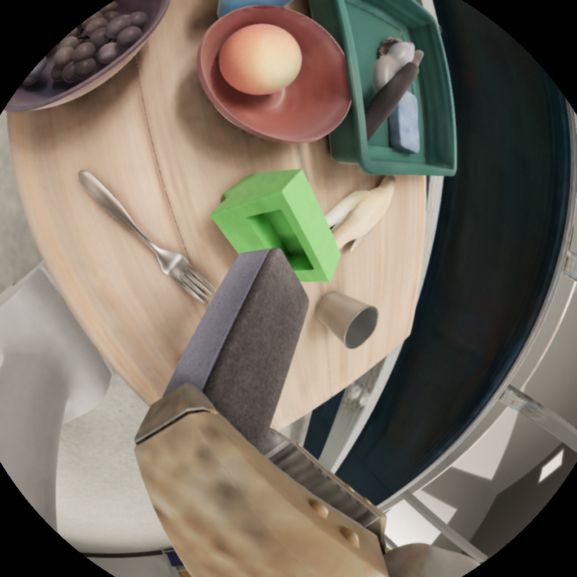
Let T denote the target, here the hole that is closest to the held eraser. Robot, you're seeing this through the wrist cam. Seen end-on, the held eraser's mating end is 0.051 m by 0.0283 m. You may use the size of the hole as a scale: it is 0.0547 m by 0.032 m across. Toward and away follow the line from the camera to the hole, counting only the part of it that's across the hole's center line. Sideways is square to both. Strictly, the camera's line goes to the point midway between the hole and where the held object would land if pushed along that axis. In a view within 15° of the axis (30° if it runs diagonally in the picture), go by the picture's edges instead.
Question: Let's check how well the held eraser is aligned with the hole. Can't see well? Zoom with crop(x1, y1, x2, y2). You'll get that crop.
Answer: crop(60, 160, 340, 440)
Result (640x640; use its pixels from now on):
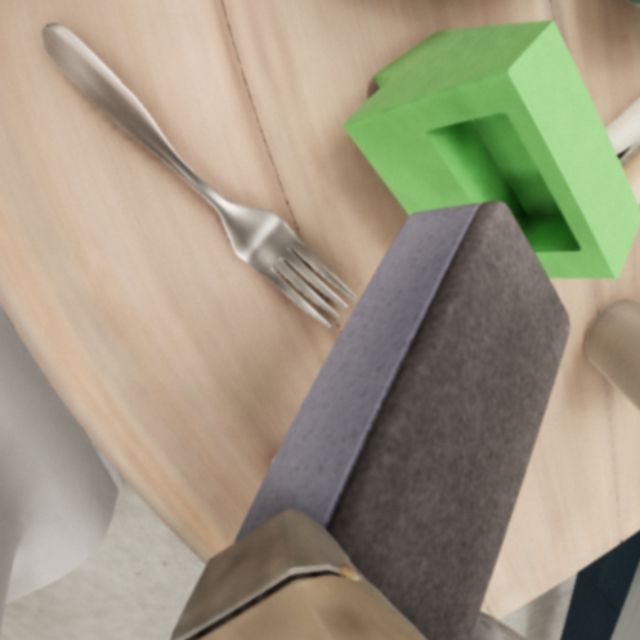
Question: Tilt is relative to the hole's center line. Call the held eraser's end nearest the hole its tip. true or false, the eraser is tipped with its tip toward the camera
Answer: false
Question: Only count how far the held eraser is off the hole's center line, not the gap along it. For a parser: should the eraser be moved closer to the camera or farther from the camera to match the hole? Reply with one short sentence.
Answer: It should be moved farther from the camera.
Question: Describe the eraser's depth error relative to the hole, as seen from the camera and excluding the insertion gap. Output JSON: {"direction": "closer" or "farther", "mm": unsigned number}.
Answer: {"direction": "closer", "mm": 4.3}
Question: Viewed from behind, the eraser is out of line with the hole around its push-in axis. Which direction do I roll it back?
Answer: Counterclockwise
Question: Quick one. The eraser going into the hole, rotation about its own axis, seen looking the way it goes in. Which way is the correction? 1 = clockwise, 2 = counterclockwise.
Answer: 2
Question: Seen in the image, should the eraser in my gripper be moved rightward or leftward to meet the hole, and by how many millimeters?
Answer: Leftward, 10.0 mm
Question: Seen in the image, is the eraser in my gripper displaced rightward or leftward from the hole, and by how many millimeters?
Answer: Rightward, 10.0 mm
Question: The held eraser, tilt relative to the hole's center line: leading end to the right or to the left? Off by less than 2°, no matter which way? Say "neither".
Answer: left
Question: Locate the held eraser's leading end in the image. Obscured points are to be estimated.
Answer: [499, 265]
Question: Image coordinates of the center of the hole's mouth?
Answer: [505, 191]
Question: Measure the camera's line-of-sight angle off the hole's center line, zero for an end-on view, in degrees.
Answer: 51
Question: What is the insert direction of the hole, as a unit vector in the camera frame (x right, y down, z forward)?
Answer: [0.40, -0.76, 0.51]
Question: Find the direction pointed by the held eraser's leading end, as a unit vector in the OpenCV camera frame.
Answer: [0.29, -0.77, 0.57]
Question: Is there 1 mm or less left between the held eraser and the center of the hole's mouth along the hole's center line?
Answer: no
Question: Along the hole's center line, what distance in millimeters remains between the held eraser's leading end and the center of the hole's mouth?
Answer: 27.5 mm
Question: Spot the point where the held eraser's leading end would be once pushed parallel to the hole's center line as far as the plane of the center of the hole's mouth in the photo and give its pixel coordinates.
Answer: [537, 201]
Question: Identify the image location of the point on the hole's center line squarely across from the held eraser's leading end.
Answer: [464, 254]
